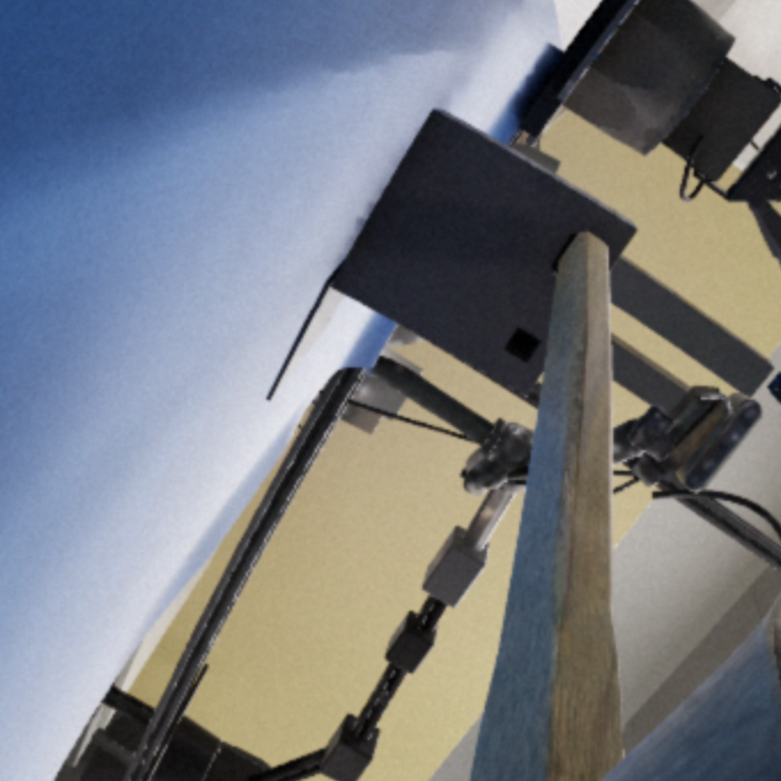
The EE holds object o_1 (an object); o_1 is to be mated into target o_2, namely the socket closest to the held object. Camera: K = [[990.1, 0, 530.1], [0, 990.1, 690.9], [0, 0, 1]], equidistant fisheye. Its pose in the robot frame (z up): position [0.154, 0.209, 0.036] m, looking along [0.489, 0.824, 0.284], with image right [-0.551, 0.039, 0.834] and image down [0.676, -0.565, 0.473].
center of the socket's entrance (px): (577, 261)
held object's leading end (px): (583, 257)
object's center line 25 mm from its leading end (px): (581, 280)
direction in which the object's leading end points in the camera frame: [0.07, -0.67, 0.74]
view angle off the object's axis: 17 degrees
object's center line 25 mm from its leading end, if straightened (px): (585, 268)
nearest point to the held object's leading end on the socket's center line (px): (578, 265)
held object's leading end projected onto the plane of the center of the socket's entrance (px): (582, 252)

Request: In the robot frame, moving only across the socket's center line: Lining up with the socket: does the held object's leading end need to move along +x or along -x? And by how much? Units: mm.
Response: 3.5 mm +x

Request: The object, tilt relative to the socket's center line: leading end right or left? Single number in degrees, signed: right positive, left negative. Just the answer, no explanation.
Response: 3

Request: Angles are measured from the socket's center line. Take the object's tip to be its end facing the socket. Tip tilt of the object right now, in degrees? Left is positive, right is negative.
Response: -3°

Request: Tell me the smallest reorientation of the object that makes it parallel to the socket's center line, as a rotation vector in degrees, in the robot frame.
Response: [3, 0, -9]

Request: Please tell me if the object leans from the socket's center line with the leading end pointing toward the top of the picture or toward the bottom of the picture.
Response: up

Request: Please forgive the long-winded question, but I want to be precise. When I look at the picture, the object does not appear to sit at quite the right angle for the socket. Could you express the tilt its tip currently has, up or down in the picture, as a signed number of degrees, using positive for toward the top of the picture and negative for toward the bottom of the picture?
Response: +9°

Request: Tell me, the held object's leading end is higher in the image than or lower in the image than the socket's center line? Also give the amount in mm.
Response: 3.0 mm higher

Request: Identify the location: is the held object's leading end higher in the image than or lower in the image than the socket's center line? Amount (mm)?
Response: 3.0 mm higher

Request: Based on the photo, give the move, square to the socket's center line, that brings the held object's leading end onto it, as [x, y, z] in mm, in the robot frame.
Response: [3.5, -0.1, 0.2]
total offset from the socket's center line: 3.5 mm
